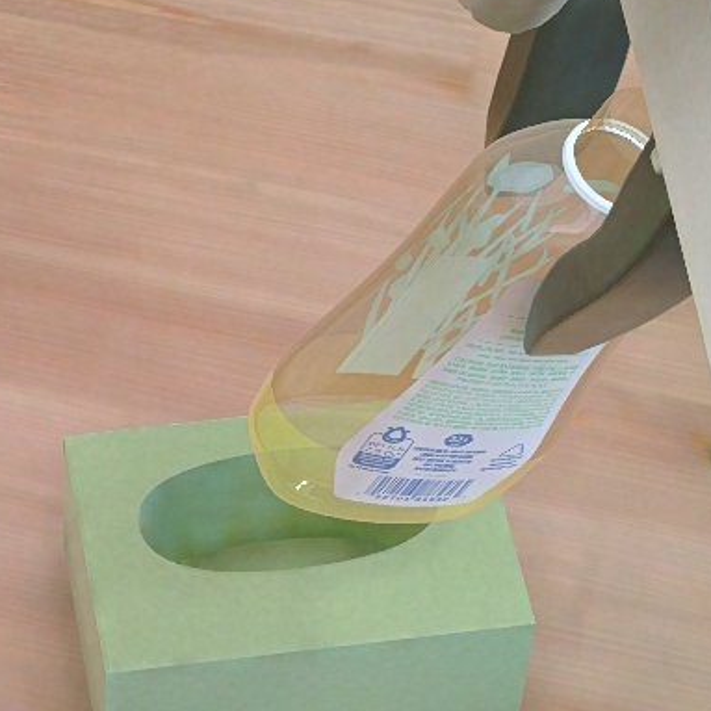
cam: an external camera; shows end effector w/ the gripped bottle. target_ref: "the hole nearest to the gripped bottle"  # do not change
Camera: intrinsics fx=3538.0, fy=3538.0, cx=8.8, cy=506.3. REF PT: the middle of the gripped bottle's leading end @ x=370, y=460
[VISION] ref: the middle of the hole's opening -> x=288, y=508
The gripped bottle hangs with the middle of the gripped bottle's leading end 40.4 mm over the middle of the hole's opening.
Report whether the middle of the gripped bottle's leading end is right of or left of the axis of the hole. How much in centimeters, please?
1.91 cm right
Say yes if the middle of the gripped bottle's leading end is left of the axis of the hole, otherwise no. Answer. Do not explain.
no
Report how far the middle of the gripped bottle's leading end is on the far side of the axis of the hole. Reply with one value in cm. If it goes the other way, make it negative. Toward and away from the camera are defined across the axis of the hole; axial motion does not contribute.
-1.37
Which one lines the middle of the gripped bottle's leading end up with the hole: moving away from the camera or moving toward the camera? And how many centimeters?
1.37 cm away
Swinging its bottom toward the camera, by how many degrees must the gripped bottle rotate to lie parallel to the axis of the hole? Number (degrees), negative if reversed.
4
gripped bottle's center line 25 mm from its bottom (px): x=412, y=409
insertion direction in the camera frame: [0.01, 0.60, 0.80]
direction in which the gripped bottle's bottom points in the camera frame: [-0.32, 0.48, 0.81]
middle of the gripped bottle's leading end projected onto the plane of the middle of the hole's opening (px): x=359, y=558
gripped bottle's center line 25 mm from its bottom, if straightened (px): x=377, y=396
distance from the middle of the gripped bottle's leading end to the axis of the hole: 2.35 cm
